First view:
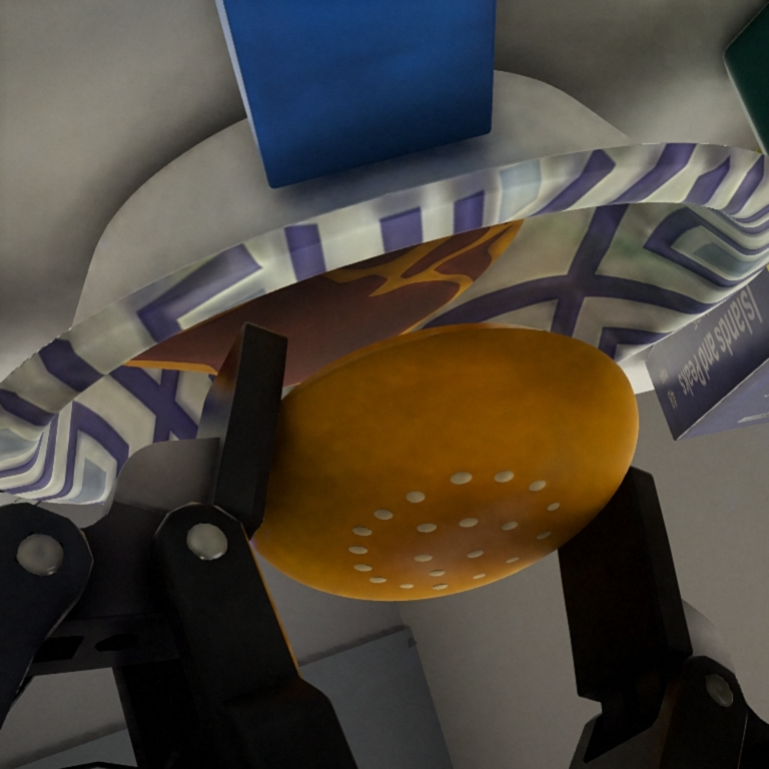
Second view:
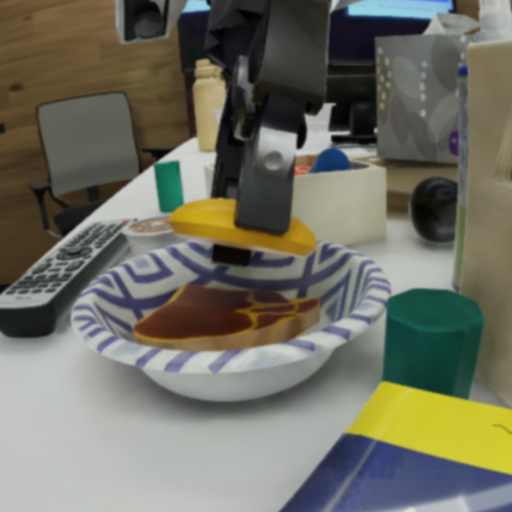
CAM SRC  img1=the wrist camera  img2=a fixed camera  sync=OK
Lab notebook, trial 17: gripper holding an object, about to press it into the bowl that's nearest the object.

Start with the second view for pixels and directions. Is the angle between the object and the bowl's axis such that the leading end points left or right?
Left
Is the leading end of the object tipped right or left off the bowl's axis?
Left
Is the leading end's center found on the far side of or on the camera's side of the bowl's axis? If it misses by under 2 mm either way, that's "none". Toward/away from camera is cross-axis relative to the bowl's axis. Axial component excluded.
Far side
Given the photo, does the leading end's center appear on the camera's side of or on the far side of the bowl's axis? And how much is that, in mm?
Far side, 4.2 mm
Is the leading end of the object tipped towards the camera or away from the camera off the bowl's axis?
Towards
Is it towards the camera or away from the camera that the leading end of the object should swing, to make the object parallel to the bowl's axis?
Away
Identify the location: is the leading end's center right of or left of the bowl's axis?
Right
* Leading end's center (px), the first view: (429, 444)
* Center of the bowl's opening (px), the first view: (399, 386)
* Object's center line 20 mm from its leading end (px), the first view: (457, 542)
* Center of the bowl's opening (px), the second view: (228, 278)
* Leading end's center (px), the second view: (240, 247)
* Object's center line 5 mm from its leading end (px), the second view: (242, 236)
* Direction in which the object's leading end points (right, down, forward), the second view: [-0.18, 0.98, 0.01]
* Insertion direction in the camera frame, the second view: [0.08, 0.93, 0.35]
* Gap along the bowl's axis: 13.7 mm
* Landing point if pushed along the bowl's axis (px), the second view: (242, 273)
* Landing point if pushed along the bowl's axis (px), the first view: (406, 373)
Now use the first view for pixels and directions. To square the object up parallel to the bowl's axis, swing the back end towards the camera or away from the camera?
Away
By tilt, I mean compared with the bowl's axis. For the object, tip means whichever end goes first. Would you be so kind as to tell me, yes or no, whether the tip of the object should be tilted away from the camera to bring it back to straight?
No
